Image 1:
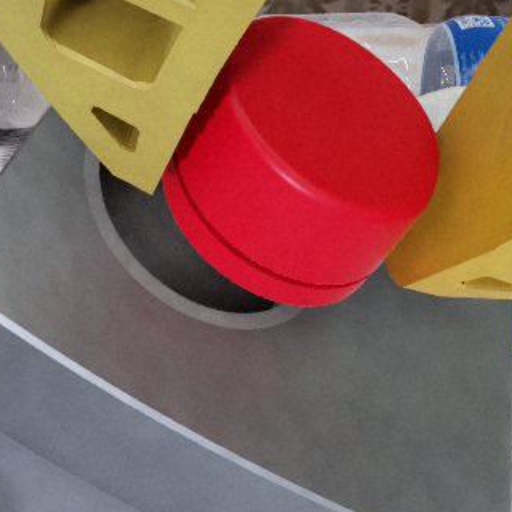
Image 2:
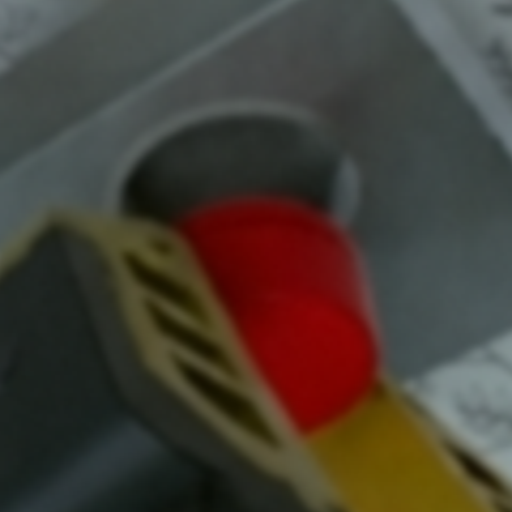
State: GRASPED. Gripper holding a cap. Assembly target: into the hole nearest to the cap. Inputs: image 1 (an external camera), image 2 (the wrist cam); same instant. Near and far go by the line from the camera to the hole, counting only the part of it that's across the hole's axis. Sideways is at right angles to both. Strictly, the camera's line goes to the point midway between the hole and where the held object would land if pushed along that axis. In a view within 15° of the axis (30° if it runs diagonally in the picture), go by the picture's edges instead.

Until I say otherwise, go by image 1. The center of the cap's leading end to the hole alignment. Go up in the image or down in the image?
Up
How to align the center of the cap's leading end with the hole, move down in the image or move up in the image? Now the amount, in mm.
Up, 5.9 mm
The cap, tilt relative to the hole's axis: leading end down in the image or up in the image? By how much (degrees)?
Down, 3.6°
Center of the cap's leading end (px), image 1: [272, 201]
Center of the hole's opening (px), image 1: [213, 199]
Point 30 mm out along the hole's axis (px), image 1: [340, 42]
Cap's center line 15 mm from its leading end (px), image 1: [333, 117]
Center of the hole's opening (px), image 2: [239, 205]
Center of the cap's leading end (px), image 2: [249, 283]
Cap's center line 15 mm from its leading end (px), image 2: [261, 368]
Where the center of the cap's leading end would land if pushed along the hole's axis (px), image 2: [243, 237]
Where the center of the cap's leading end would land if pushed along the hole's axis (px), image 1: [240, 239]
